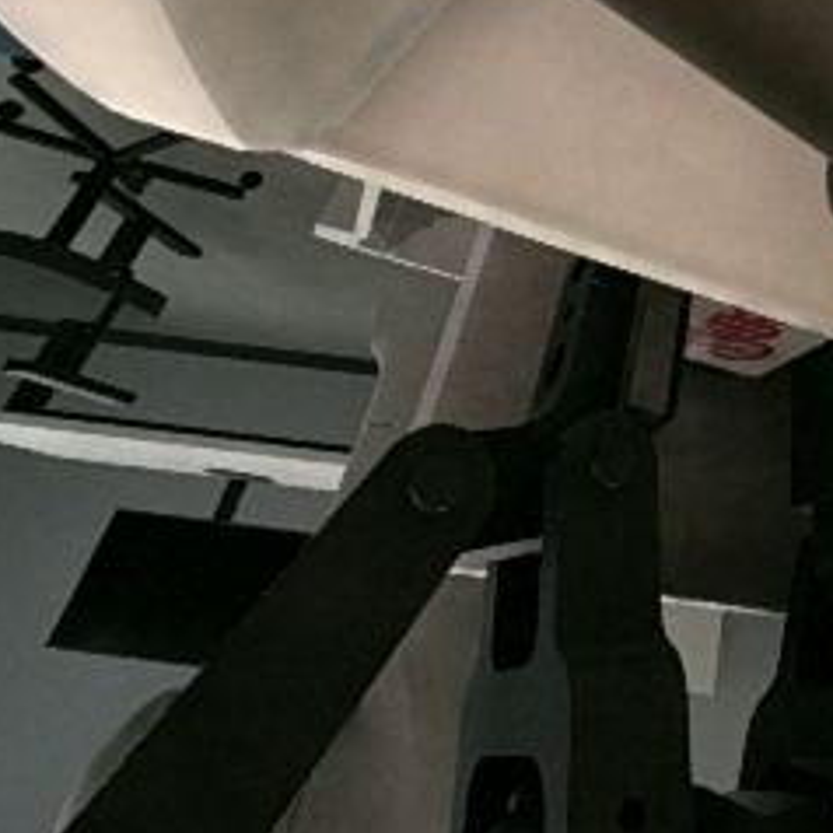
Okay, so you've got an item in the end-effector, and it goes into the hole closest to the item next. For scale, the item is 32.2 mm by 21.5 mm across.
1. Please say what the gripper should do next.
Tilt the item's rear end 5 deg left and 5 deg toward the bottom of the picture, pivoting on its leading end. Shift the item 1.3 mm toward the top of the picture. Then push it straight in.
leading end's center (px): (690, 305)
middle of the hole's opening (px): (691, 303)
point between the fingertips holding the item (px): (752, 279)
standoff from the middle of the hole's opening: 2.2 mm
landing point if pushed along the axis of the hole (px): (686, 308)
